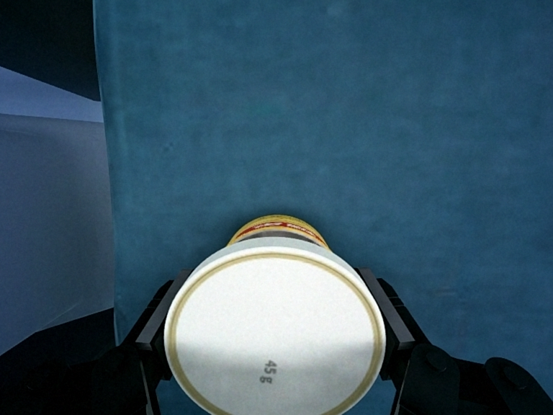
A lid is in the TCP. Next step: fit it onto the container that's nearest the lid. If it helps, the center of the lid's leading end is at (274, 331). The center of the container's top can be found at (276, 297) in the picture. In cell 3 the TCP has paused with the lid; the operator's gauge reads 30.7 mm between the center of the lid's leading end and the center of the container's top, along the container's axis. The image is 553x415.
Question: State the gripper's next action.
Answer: Swing the lid's back end 5° to the near side, pivoting on its leading end. Move the lid 3.4 mm to the far side. Then push it straight on.
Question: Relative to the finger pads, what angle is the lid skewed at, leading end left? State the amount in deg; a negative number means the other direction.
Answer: 0
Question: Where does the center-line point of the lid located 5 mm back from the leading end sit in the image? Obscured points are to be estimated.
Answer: (274, 341)
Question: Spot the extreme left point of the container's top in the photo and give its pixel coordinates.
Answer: (204, 294)
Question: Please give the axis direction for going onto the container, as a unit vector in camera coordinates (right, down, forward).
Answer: [0.02, -0.16, 0.99]
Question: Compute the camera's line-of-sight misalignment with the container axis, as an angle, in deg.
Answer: 29°
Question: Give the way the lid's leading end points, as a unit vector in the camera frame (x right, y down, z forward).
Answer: [0.02, -0.24, 0.97]
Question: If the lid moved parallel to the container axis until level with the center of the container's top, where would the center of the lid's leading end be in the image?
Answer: (276, 290)
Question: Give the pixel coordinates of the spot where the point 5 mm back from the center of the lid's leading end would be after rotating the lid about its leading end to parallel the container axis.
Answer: (274, 340)
